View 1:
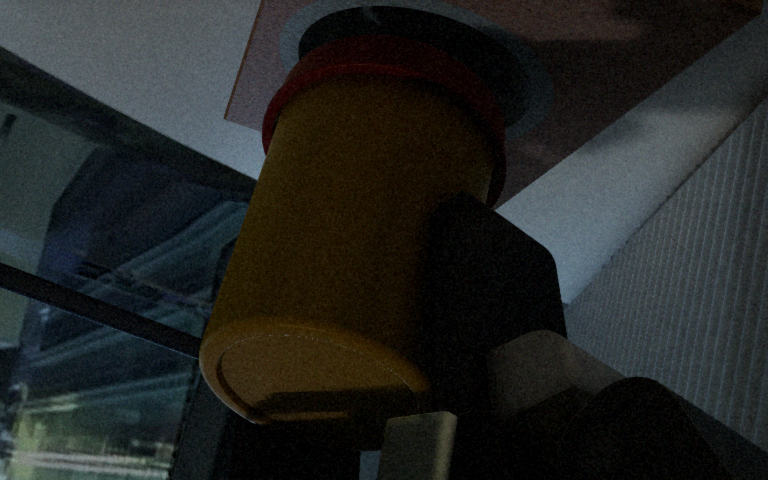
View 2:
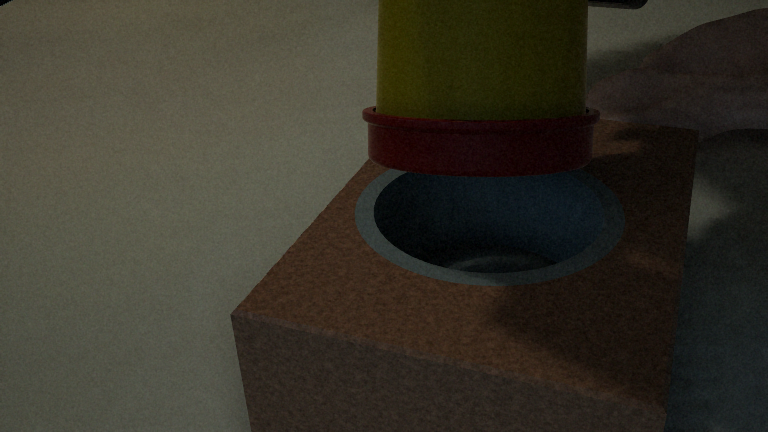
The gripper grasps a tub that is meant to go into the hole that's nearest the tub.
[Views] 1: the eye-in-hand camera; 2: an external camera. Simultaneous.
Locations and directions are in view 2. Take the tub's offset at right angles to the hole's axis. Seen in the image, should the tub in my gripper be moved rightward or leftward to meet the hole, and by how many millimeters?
Rightward, 2.0 mm

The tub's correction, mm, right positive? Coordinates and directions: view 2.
2.0 mm

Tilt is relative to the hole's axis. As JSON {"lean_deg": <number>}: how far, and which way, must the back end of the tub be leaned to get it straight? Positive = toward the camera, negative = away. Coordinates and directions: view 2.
{"lean_deg": 18}

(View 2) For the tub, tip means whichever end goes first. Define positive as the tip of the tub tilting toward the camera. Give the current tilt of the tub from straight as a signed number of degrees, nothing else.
18

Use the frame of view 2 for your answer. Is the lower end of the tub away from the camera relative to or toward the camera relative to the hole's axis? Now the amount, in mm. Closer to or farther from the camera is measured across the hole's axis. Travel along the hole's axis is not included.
away, 0.3 mm

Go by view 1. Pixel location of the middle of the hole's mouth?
[413, 80]

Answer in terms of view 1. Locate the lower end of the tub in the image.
[391, 125]

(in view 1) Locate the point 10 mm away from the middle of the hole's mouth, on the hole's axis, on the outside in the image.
[402, 126]

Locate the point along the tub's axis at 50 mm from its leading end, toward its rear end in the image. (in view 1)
[328, 354]

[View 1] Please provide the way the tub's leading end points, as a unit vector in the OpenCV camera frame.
[0.19, -0.76, 0.62]

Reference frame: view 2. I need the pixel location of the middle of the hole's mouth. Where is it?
[487, 207]

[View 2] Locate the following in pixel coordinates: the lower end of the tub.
[478, 159]

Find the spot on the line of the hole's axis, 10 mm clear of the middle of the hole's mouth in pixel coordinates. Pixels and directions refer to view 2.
[488, 162]

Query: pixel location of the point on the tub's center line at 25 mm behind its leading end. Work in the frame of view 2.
[481, 24]

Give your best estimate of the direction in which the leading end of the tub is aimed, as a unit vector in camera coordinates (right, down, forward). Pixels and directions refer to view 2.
[0.00, 0.98, 0.22]

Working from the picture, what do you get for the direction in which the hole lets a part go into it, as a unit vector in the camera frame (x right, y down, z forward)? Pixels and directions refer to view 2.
[0.04, 0.86, 0.51]

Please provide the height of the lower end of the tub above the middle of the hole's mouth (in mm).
10.4 mm

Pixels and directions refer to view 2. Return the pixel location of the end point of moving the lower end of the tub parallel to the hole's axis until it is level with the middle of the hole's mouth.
[476, 206]

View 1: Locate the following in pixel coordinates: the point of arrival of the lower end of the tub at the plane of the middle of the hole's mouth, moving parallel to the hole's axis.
[403, 76]
